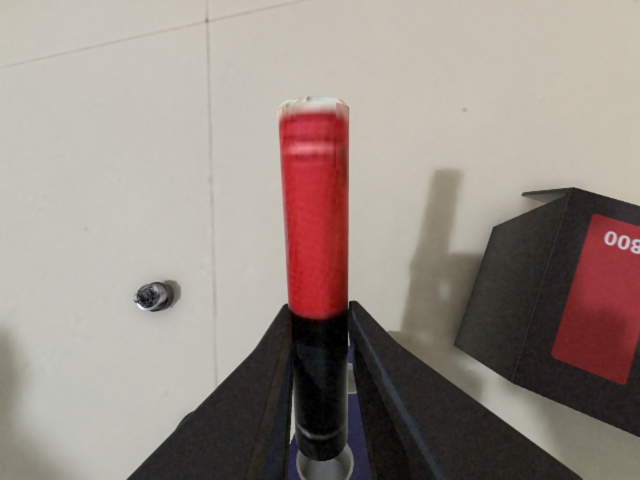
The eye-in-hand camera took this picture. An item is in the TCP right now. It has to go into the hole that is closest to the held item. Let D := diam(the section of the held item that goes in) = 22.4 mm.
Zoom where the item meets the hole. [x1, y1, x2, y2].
[160, 180, 460, 480]
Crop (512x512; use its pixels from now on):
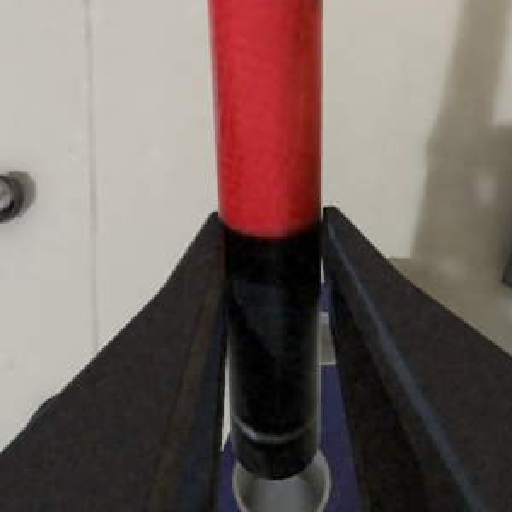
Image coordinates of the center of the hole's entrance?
(281, 476)
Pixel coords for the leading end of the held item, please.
(275, 439)
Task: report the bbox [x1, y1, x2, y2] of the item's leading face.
[232, 402, 318, 484]
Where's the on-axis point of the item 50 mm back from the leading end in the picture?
(270, 268)
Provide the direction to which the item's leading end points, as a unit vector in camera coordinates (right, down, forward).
[0.02, 0.97, 0.26]
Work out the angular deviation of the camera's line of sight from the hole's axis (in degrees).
36 degrees
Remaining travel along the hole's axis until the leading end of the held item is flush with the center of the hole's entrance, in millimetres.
15 mm
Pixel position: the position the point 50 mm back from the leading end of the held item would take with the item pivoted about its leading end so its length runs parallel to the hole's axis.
(275, 269)
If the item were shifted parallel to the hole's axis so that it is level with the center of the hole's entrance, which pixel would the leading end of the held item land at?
(275, 484)
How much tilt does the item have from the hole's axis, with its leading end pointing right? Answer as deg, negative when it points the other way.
1
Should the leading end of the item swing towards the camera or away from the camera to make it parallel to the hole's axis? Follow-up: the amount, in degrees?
0 degrees
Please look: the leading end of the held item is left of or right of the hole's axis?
left
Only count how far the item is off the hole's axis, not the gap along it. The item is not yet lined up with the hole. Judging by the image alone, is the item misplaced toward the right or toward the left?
Toward the left
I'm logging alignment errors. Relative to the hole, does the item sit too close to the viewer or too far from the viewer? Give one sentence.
It sits too close to the viewer.
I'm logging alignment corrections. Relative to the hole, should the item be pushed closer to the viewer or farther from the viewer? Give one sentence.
It should be pushed farther from the viewer.
